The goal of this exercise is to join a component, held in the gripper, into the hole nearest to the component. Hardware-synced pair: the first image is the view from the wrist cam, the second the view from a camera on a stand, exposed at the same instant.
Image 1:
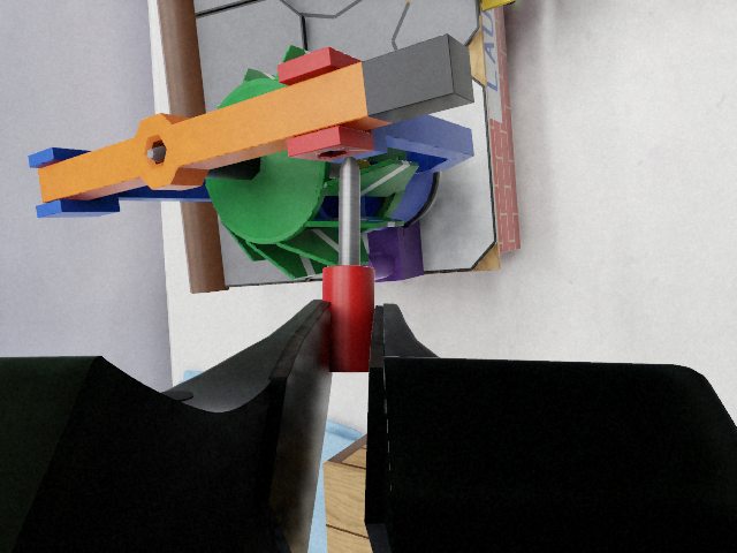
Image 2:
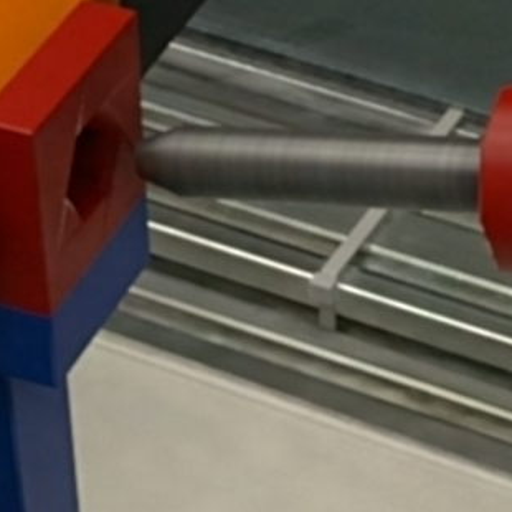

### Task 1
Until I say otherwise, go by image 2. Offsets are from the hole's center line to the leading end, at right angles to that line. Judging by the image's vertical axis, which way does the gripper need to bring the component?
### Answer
Down
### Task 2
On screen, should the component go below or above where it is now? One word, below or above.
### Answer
below
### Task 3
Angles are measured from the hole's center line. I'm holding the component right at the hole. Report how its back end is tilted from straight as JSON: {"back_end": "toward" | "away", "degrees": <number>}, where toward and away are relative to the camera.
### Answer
{"back_end": "toward", "degrees": 9}
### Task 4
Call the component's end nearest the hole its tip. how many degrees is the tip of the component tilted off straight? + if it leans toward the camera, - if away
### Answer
-9°
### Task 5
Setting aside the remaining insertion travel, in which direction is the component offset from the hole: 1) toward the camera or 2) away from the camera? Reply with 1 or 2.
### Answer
2
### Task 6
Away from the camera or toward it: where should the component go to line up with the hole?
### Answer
Toward it
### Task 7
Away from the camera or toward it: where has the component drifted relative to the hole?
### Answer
Away from it
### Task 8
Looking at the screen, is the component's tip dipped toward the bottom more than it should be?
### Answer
Yes
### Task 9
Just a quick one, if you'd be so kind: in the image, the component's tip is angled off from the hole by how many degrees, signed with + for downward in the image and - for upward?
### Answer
+10°
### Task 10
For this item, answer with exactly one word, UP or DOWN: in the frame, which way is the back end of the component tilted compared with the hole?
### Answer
UP
